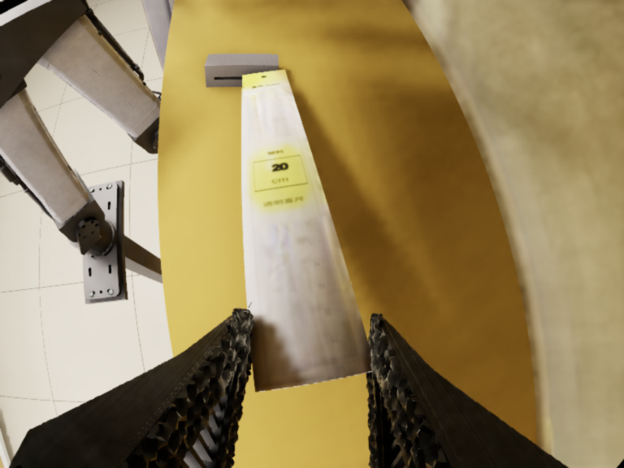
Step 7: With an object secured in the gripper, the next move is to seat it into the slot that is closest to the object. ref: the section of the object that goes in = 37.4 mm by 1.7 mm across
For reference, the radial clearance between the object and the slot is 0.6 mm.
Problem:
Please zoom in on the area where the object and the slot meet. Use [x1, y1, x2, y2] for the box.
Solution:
[160, 40, 330, 210]
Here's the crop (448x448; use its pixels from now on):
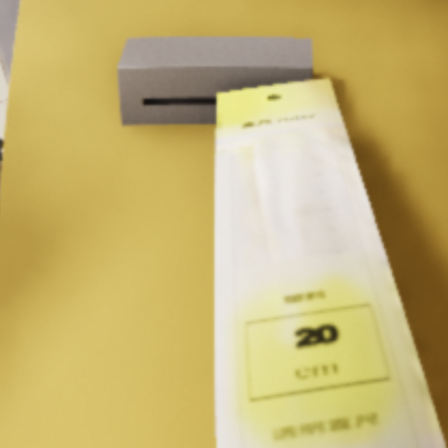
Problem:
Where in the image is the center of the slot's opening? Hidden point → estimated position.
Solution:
(199, 100)
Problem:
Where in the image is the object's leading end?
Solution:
(273, 86)
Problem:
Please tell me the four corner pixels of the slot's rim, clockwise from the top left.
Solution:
(142, 98), (256, 97), (255, 104), (142, 105)
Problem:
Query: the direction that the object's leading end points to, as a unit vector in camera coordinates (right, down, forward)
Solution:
[-0.17, -0.75, 0.64]
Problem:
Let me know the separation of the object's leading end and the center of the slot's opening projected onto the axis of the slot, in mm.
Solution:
2.0
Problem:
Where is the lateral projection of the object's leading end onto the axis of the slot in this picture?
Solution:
(198, 103)
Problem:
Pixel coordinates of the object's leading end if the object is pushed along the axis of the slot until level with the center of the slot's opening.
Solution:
(273, 83)
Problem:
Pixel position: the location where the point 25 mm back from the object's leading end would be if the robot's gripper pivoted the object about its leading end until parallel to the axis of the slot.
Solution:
(272, 124)
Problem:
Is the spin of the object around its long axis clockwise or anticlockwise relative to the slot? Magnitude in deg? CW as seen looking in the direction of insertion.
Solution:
9° anticlockwise
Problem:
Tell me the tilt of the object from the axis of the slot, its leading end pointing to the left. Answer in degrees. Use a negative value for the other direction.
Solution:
2
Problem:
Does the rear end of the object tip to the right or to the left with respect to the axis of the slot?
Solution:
right
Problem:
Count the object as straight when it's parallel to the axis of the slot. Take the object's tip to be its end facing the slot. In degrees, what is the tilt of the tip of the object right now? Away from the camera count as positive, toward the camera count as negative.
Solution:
+10°
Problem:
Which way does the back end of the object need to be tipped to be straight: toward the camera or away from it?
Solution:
The back end needs to be tipped away from the camera.
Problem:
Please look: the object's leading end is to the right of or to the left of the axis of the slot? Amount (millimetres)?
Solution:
24.2 mm right
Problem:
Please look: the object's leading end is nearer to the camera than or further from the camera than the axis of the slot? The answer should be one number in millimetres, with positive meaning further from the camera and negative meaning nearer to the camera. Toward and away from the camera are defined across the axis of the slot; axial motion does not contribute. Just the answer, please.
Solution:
-8.6
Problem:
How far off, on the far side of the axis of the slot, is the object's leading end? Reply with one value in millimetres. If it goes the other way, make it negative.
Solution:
-8.6
